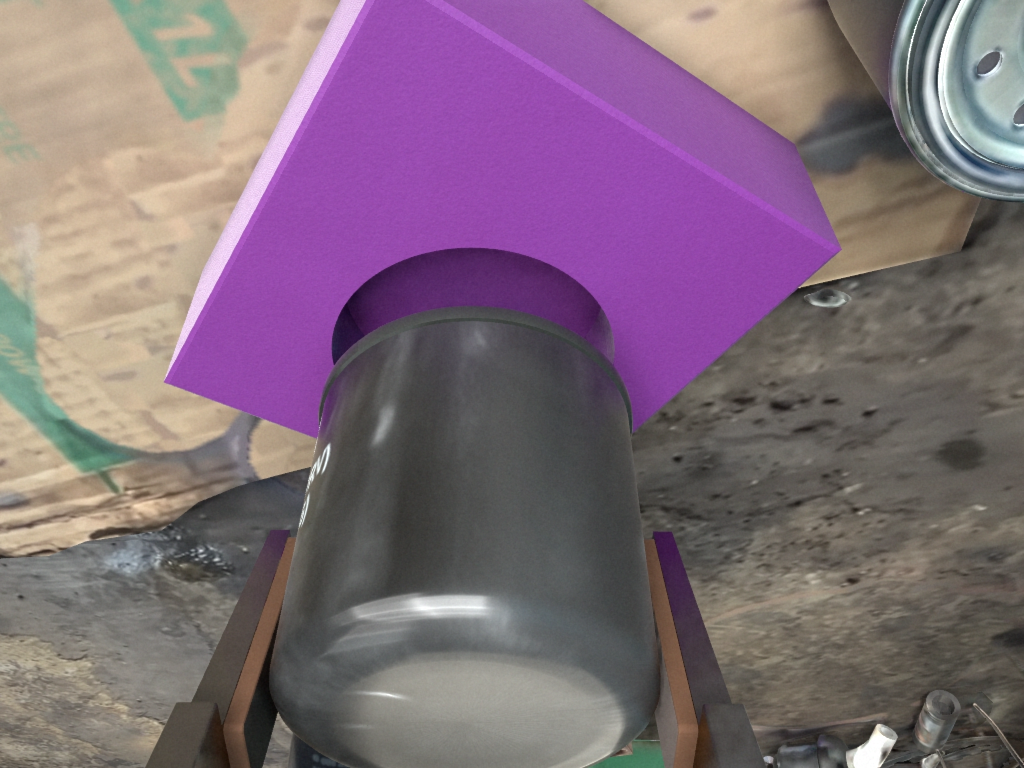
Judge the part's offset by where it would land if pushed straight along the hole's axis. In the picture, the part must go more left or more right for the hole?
More left
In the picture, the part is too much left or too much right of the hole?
Too much right
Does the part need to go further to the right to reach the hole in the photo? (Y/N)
N
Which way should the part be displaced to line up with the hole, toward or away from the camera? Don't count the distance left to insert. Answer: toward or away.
away
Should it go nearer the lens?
No
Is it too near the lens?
Yes
